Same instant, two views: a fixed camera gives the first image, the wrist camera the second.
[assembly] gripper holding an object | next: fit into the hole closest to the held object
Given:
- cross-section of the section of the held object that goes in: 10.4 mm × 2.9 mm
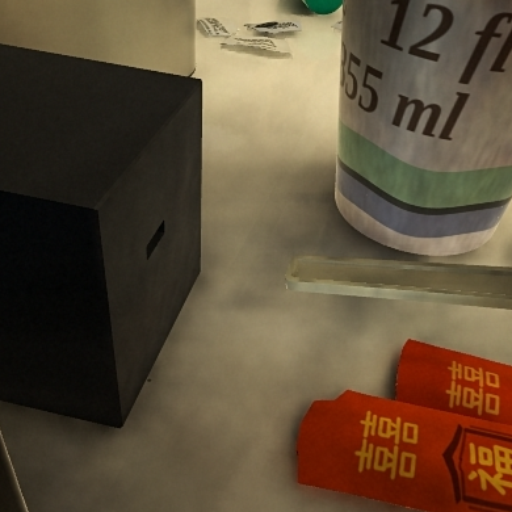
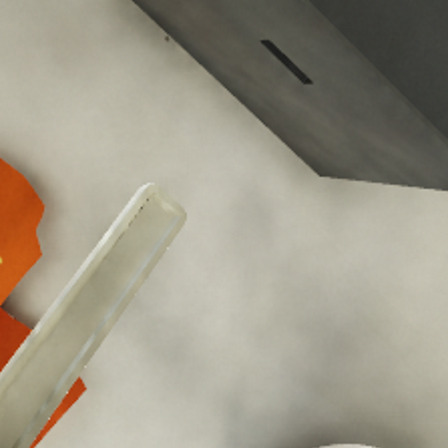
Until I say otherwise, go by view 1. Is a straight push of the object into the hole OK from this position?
Not yet. Swing the object's rear end 7° down in the image and 8° farther from the camera, pivoting on its leading end. Shift the object 1.3 mm up in the image and 1.2 mm farther from the camera. Then slide it straight in.

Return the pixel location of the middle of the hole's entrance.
(155, 239)

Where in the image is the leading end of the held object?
(288, 272)

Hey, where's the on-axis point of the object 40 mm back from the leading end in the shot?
(473, 285)

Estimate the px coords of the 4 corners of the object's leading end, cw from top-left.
(292, 254), (293, 264), (284, 290), (283, 280)

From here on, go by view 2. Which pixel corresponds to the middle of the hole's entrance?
(286, 62)

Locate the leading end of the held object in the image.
(167, 198)

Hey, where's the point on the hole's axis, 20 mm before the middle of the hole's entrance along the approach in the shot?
(217, 150)

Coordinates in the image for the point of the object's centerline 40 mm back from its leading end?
(29, 388)

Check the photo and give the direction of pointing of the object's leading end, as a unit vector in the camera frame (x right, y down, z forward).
[0.56, -0.77, 0.32]

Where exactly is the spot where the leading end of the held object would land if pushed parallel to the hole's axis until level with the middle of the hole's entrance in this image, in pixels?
(279, 55)

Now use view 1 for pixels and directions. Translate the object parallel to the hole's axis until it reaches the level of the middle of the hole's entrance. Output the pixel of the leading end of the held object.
(153, 244)
